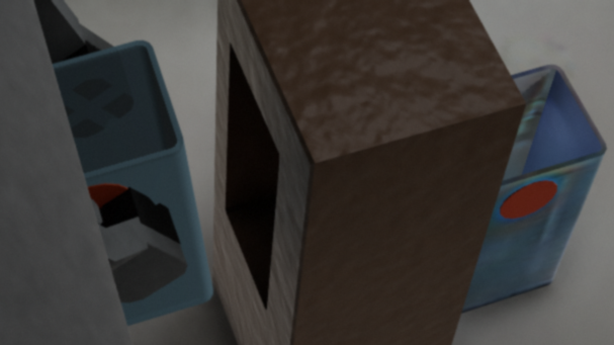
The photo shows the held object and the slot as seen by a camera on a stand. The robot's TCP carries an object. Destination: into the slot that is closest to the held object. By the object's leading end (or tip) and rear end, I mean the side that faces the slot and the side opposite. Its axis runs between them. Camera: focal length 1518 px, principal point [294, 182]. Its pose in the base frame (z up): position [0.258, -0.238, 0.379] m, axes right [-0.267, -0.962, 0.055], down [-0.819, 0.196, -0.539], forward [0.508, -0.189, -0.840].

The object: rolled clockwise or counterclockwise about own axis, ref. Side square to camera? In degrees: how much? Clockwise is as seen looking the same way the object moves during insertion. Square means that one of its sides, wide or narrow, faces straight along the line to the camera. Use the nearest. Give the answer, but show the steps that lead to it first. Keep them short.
Across its leading end, its midline runs from [168, 126] to [202, 230]
Square to the camera, that would run from [167, 115] to [203, 238]
So it's rolled about 32° counterclockwise
Answer: 32 degrees counterclockwise

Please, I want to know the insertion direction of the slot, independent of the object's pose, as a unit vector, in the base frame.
[0.09, -1.00, 0.00]

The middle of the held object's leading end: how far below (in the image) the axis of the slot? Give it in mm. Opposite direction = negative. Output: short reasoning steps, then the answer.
Leading end at [185, 177], slot at [249, 185]
Gap along the axis ≈ 13.9 mm
Pushed straight in, it lands at [242, 161]
Its miss has a component of 25.7 px toward the top of the picture
Scale that way ≈ 4.37 px/mm
Offset = 25.7 / 4.37 = 5.9 mm
Answer: -5.9

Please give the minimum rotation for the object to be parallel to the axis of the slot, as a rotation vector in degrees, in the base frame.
[6, 1, 3]

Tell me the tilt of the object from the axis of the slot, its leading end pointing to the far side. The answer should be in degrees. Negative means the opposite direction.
-7

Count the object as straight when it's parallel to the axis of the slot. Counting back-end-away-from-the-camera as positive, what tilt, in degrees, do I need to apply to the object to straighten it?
-7 degrees

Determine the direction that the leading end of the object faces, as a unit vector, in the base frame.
[0.04, -0.99, 0.10]

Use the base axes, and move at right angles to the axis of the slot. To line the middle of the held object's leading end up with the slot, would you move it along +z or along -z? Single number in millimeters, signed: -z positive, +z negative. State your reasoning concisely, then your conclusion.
Move toward the bottom of the picture ≈ 5.9 mm, along [-0.85, -0.07, -0.52]
Move to the far side ≈ 0.3 mm, along [0.51, 0.05, -0.86]
z: 5.9 × -0.52 + 0.3 × -0.86 = -3.3 mm
Answer: 3.3

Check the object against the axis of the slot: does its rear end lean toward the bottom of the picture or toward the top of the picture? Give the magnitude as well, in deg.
1 degree down

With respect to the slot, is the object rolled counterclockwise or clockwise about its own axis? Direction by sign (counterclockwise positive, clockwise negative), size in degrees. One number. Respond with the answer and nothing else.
0
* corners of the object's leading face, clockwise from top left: [149, 38], [186, 147], [216, 299], [184, 201]
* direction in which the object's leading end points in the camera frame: [0.95, -0.28, 0.12]
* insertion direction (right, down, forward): [0.94, -0.27, 0.23]
